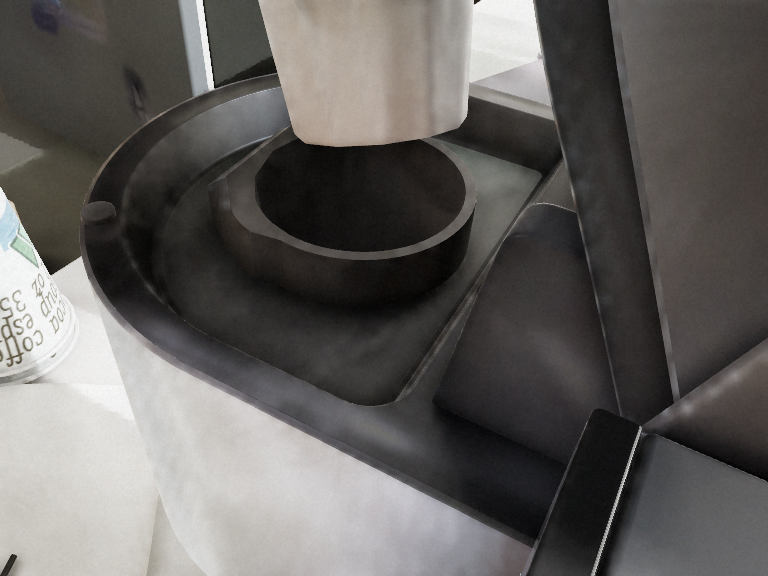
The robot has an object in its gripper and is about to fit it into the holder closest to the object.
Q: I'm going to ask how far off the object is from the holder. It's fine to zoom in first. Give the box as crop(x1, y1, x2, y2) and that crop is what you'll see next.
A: crop(160, 0, 580, 420)
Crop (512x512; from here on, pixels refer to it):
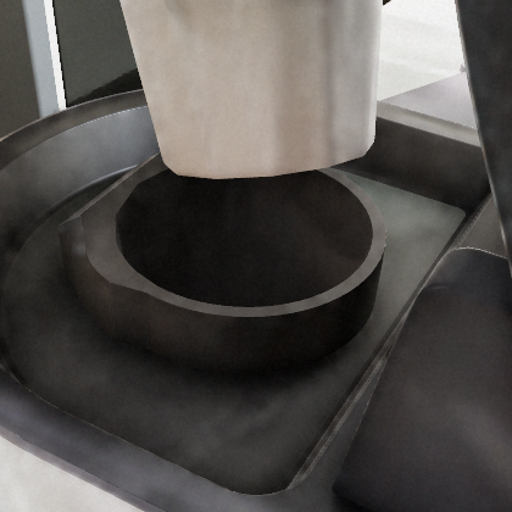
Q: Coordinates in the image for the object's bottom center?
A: x=269, y=157
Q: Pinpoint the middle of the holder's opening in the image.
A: x=244, y=224
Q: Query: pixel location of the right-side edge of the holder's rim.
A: x=372, y=230
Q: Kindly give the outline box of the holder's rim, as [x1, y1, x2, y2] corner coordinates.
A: [117, 159, 371, 306]
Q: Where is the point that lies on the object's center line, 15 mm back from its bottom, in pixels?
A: x=260, y=69
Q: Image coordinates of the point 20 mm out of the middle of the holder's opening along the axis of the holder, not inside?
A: x=248, y=122
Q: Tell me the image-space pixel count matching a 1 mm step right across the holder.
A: 5.6
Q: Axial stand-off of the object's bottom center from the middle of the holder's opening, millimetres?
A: 9 mm
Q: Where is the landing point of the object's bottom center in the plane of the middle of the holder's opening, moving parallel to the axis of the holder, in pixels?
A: x=267, y=200
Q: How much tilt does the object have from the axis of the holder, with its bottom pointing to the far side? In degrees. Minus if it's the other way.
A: -20
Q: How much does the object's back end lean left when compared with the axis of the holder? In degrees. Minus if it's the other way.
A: 8
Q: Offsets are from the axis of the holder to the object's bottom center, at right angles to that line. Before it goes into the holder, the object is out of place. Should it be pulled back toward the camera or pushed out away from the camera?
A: Pulled back
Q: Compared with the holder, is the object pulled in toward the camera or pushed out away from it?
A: Pushed out
